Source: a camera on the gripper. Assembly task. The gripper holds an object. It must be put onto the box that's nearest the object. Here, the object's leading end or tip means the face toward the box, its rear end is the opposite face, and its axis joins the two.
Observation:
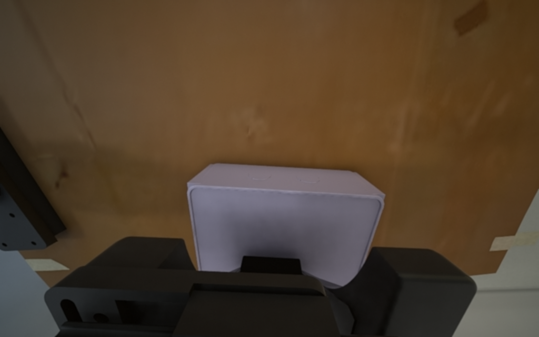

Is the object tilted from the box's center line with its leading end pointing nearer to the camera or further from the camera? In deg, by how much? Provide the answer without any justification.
1 deg nearer

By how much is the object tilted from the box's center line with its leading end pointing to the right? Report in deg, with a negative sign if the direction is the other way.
0

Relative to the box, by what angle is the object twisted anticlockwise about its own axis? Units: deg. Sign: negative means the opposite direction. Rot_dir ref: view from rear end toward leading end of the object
1

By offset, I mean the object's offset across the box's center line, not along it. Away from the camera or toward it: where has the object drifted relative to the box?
Away from it
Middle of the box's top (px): [278, 258]
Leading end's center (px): [270, 266]
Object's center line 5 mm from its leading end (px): [270, 271]
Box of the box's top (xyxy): [189, 186, 383, 311]
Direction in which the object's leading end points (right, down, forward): [0.04, -0.35, 0.94]
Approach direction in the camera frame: [0.04, -0.34, 0.94]
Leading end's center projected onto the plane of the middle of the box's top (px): [271, 263]
